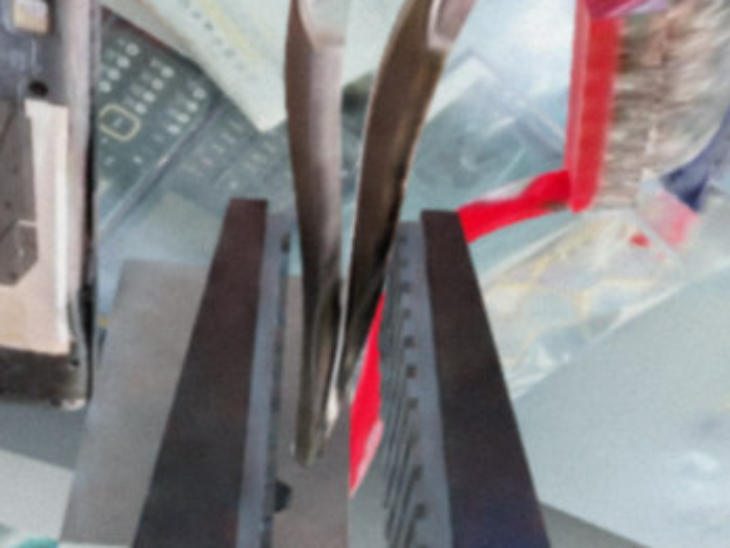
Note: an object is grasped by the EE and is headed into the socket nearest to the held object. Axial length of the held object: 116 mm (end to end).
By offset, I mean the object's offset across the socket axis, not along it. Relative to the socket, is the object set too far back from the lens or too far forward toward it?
Too far back from the lens, 1.6 mm.
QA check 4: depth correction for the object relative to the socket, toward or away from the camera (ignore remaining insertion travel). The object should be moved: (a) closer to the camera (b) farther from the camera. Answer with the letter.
a
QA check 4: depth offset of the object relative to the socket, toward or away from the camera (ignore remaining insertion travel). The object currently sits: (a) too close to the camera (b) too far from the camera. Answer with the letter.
b
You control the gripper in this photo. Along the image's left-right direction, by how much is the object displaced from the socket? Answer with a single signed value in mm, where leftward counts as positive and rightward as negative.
-5.0 mm
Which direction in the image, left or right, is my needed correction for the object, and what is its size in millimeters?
Left, 5.0 mm
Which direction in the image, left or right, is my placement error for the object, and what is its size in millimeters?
Right, 5.0 mm
